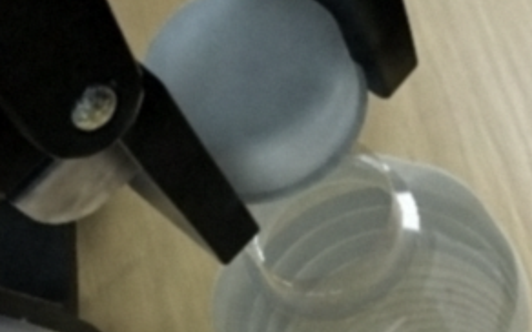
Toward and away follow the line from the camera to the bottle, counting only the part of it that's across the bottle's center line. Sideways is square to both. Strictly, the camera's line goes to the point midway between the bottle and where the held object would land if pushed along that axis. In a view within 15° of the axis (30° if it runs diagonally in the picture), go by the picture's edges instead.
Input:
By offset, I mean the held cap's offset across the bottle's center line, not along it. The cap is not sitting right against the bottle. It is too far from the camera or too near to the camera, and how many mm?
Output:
Too far from the camera, by 4.6 mm.
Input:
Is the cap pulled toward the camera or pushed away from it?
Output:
pushed
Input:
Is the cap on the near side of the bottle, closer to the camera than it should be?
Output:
No
